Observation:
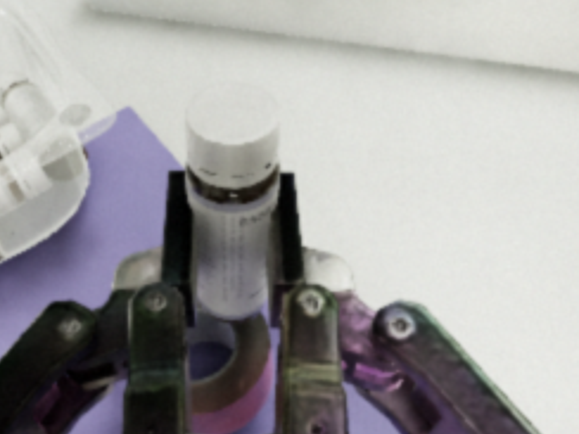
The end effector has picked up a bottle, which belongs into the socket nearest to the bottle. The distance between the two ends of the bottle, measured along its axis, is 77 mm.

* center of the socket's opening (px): (197, 343)
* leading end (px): (232, 295)
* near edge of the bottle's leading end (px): (241, 324)
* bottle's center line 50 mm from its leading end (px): (232, 193)
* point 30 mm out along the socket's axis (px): (180, 299)
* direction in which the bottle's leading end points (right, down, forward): [0.03, 0.54, 0.84]
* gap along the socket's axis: 13.5 mm
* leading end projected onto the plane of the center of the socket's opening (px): (236, 315)
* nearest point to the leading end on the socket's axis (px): (190, 325)
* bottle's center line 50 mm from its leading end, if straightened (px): (210, 194)

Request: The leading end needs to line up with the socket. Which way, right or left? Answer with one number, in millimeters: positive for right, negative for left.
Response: -16.1

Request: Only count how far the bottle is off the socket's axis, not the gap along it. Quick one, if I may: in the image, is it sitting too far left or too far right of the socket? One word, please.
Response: right

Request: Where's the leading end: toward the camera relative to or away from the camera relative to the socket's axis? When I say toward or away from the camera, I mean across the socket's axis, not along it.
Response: away

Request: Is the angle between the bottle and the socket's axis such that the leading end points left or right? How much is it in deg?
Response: left, 6°

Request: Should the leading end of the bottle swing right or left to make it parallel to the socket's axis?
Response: right

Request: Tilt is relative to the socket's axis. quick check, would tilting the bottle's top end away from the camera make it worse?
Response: no
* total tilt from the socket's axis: 7°
